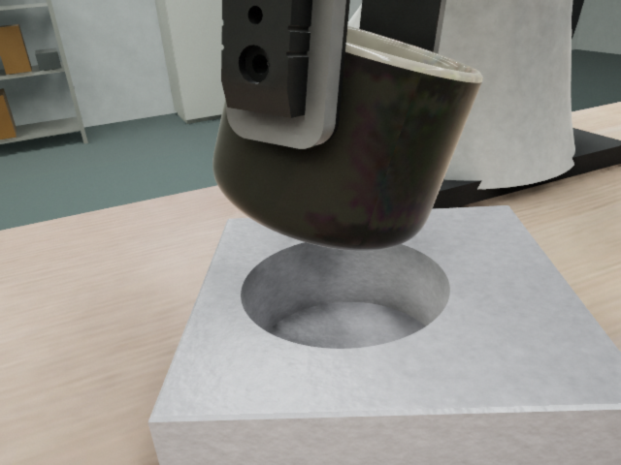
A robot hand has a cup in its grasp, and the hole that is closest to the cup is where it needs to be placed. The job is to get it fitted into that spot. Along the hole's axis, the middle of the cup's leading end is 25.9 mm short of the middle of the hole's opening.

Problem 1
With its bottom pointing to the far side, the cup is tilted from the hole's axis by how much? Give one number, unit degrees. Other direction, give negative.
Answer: -1
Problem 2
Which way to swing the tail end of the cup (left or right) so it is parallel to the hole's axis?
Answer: left
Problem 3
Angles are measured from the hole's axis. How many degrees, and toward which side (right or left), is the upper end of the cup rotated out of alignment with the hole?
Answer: 19° to the right
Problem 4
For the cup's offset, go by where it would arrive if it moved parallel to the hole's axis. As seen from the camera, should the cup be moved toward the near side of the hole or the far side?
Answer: far
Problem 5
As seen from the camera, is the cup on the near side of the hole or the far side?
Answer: near
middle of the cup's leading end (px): [314, 206]
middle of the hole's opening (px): [343, 283]
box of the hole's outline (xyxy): [241, 237, 450, 348]
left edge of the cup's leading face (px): [220, 183]
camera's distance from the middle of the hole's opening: 15.7 cm
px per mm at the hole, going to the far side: 1.8
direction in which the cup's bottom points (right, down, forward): [-0.26, 0.87, 0.42]
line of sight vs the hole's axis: 58 deg
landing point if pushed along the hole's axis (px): [320, 288]
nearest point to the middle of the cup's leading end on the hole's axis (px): [340, 202]
